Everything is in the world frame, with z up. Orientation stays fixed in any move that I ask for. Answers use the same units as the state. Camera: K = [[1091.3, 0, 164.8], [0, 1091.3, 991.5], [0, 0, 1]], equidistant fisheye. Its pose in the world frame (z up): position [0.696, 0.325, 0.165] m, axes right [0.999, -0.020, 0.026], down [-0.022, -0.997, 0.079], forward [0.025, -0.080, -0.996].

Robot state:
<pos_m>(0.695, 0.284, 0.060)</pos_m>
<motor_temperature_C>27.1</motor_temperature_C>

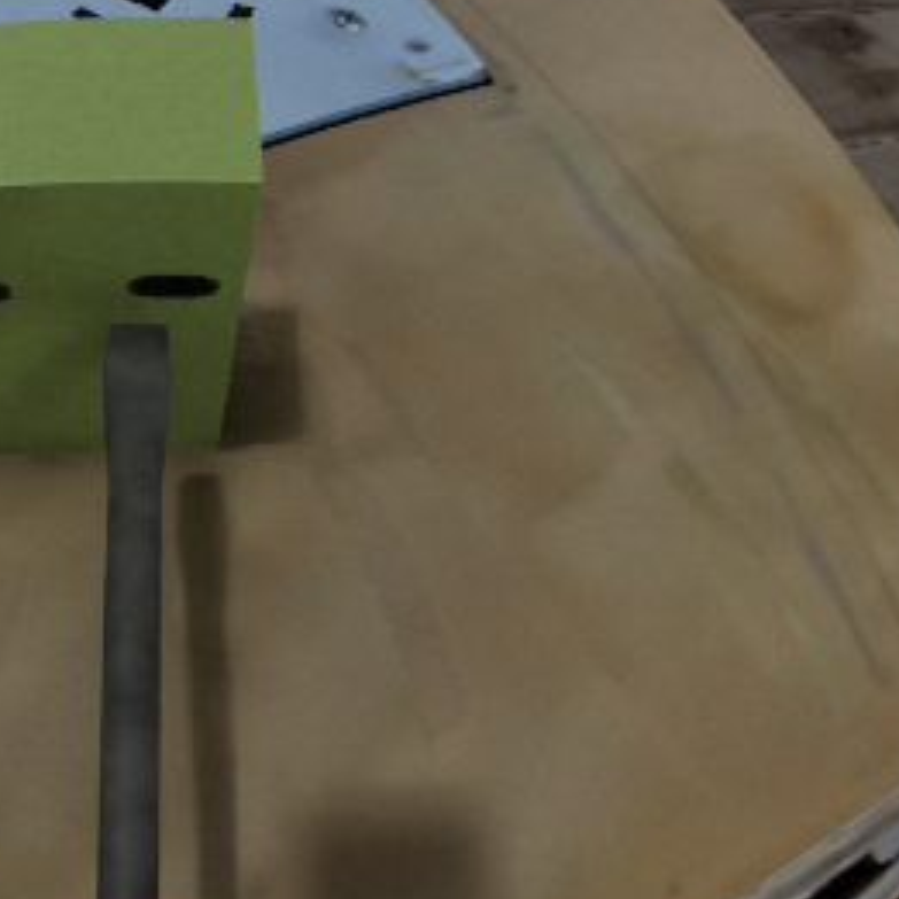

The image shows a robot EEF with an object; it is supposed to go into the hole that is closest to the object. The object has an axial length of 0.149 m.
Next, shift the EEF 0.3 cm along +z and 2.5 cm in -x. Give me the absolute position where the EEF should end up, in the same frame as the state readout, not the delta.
(0.670, 0.284, 0.063)
